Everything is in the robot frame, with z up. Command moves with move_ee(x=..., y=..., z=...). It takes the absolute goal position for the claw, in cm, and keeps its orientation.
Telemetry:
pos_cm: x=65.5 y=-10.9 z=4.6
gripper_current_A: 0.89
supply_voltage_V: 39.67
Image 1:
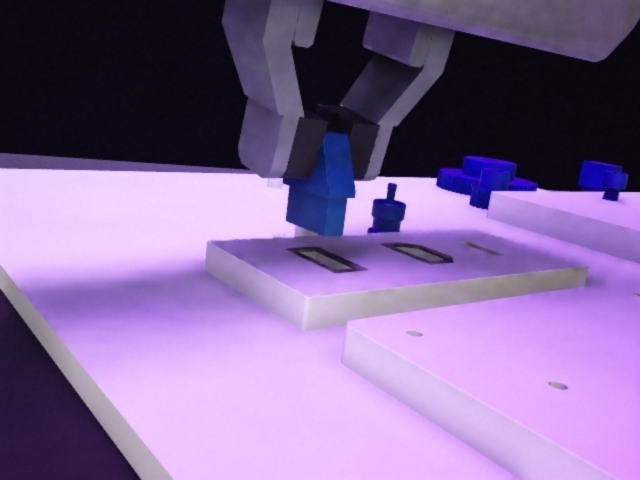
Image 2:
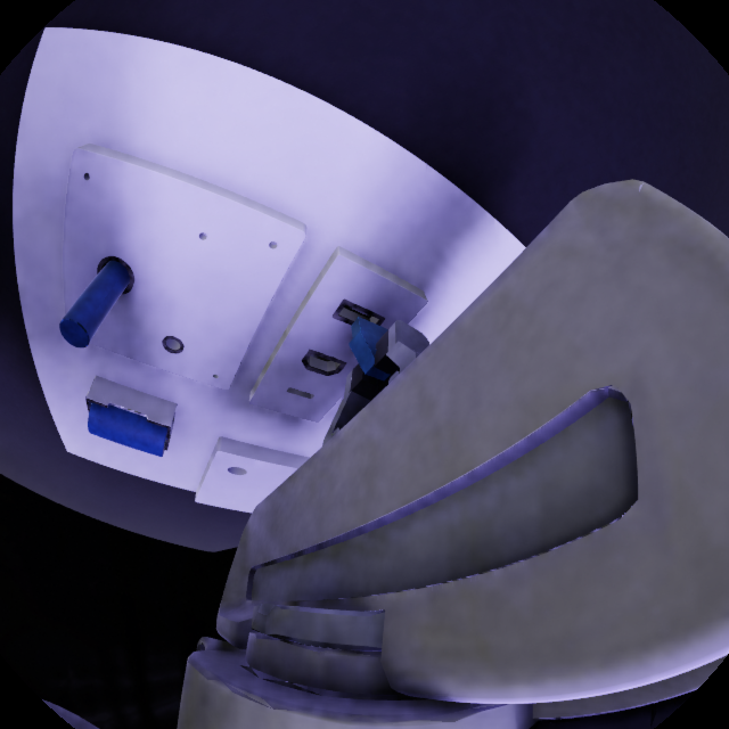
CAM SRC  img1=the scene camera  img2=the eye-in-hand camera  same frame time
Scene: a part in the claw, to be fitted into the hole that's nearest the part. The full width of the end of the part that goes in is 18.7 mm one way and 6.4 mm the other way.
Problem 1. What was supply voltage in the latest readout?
39.67 V
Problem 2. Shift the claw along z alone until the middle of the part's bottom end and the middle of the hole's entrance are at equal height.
move_ee(x=65.5, y=-10.9, z=3.8)
